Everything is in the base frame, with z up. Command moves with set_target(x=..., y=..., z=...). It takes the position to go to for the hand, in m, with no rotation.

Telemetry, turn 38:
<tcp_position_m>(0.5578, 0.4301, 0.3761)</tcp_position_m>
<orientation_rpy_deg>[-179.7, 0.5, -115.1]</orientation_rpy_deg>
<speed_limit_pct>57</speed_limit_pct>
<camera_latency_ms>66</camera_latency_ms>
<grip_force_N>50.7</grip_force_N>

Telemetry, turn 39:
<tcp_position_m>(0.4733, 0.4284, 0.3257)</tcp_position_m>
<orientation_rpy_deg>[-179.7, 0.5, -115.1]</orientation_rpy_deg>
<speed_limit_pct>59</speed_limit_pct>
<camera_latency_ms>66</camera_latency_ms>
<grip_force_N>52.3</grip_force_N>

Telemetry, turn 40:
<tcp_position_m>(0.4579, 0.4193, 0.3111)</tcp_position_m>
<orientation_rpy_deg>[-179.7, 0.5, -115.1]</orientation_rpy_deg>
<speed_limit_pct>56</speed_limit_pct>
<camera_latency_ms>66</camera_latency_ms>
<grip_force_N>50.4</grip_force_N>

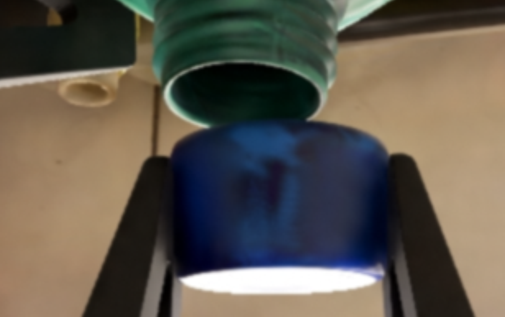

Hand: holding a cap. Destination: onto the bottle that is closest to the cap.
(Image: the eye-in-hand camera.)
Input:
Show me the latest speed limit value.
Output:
56%
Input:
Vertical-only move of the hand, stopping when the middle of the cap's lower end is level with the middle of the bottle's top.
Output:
set_target(x=0.4579, y=0.4193, z=0.3012)
